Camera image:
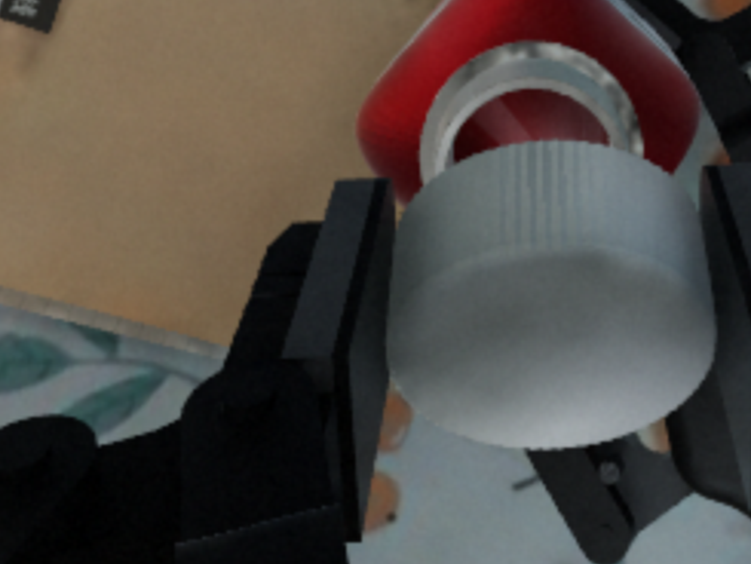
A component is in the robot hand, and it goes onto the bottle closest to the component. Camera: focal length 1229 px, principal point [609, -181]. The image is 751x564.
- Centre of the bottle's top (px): [531, 176]
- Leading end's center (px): [549, 246]
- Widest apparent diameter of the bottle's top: 202 px
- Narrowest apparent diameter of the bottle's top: 195 px
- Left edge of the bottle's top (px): [431, 177]
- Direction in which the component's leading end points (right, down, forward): [-0.06, -0.54, 0.84]
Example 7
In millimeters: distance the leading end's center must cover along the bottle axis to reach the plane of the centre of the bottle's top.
Unclear from nearly end-on: probably 32 to 55 mm. A side view would help.
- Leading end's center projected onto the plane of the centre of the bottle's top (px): [543, 165]
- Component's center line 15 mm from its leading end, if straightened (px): [552, 284]
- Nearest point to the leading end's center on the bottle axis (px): [534, 259]
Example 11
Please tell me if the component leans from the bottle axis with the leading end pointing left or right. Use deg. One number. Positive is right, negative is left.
0
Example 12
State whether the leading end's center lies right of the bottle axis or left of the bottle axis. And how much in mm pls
Right, 2 mm
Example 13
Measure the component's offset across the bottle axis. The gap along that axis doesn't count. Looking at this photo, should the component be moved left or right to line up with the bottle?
It should be moved left.
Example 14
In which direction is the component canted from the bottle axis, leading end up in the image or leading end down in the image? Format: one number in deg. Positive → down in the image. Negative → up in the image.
-35
